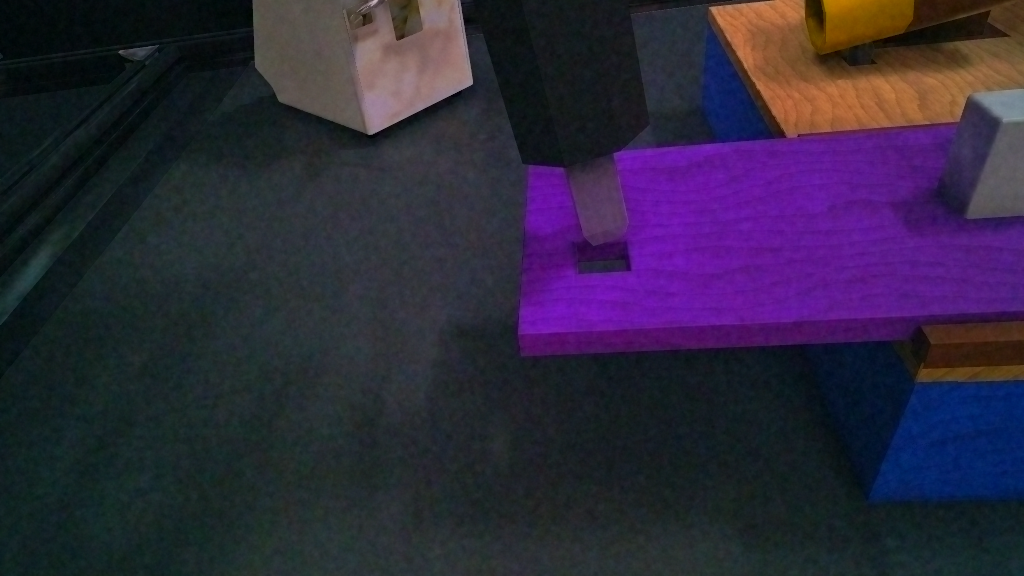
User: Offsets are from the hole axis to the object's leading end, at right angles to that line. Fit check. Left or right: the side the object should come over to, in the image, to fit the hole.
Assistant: Left
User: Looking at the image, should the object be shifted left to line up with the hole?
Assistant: Yes
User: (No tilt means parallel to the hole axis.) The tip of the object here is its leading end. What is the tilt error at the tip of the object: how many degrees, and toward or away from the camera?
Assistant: 4° toward the camera
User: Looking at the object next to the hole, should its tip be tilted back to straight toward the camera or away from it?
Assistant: Its tip should be tilted back away from the camera.
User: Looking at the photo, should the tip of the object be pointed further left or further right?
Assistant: It should be pointed further left.
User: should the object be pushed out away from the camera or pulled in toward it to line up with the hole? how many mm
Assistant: pulled in toward the camera, 2.8 mm
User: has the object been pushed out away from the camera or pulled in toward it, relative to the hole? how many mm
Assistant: pushed out away from the camera, 2.8 mm
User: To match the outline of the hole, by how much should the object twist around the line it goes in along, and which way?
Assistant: Clockwise, 9°.
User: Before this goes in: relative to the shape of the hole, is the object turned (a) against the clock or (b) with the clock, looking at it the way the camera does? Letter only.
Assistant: a
